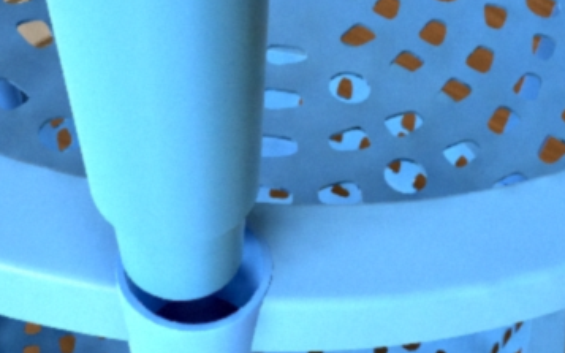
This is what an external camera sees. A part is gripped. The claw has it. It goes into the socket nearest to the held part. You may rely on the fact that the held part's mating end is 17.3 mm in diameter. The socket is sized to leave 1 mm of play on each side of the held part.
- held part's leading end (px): (183, 250)
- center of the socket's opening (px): (195, 264)
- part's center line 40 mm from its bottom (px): (166, 61)
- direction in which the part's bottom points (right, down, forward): [-0.20, 0.51, 0.84]
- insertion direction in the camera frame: [-0.21, 0.52, 0.83]
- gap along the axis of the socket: 1.4 mm
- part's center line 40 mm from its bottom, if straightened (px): (171, 58)
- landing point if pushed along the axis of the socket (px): (183, 255)

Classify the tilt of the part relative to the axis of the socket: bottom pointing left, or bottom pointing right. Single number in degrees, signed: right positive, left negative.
1

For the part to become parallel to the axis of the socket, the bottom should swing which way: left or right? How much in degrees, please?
left, 1°

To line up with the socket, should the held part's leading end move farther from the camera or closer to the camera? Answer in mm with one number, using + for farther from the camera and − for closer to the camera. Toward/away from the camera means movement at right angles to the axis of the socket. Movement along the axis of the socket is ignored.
-1.5

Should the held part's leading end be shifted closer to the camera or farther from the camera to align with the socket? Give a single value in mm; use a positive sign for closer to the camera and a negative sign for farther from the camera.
1.5
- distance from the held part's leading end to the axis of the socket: 2.3 mm
